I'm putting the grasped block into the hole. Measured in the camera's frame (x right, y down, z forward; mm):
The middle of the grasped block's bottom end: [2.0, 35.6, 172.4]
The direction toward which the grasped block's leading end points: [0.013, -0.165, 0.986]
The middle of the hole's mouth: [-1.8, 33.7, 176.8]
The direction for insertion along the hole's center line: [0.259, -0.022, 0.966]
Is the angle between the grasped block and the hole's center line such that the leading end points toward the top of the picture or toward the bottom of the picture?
Up
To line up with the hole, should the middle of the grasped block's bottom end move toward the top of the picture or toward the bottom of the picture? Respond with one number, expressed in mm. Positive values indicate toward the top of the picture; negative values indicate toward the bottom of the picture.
2
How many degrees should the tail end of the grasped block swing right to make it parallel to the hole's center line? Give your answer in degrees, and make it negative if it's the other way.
-14
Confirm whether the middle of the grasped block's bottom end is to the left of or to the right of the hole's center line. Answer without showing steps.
Right
